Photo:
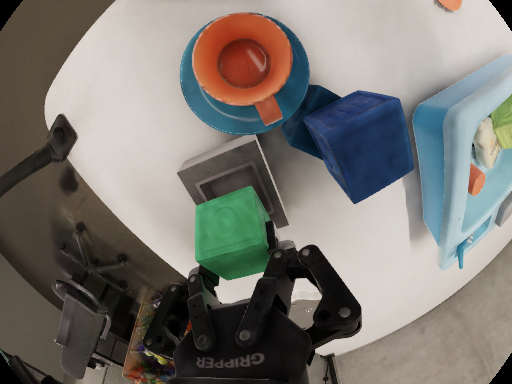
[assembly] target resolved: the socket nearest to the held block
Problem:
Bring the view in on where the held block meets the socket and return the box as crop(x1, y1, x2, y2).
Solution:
crop(150, 120, 310, 280)
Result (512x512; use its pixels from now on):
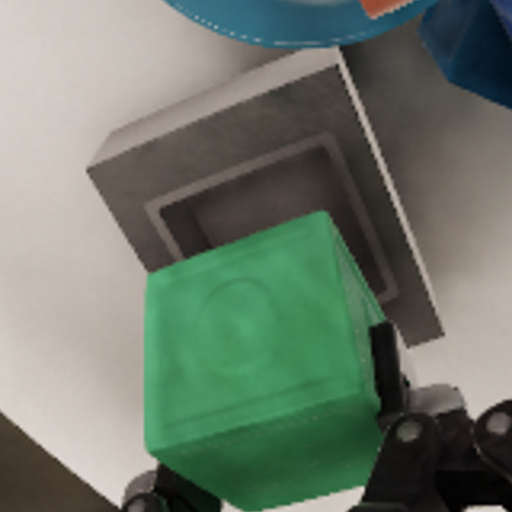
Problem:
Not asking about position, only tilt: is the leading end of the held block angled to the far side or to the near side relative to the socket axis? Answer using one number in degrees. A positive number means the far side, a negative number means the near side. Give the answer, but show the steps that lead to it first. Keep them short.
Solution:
If it were straight, the held block would be seen about 36° from end-on
It's seen about 52° from end-on
Its rear end leans 52 - 36 = 16° to the far side, so its leading end points to the near side
Answer: -16
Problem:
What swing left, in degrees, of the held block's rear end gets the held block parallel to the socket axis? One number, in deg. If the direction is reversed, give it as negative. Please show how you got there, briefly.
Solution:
Leading end at (271, 295)
50 mm back along its center line: (291, 453)
If it were straight, that would be at (262, 421)
The difference has a component of 31.8 px right
At about 4.19 px/mm, that's 31.8 / 4.19 = 7.6 mm
Its rear end leans asin(7.6 / 50) = 9° that way, so its leading end points left
Answer: +9
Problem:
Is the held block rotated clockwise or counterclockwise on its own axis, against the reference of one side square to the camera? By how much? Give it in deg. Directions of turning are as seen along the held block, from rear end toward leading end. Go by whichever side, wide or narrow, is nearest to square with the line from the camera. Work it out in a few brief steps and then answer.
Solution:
Across its leading end, its midline runs from (191, 322) to (358, 265)
Square to the camera, that would run from (180, 305) to (362, 284)
So it's rolled about 20° counterclockwise
Answer: 20 deg counterclockwise
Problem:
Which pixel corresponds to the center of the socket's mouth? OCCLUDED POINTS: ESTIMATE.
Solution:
(276, 252)
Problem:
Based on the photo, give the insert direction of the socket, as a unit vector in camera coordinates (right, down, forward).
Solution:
[-0.04, -0.50, 0.86]
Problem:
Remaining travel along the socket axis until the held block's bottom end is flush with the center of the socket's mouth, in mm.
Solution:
22.1 mm
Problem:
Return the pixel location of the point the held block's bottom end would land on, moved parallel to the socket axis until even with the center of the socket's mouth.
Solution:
(275, 254)
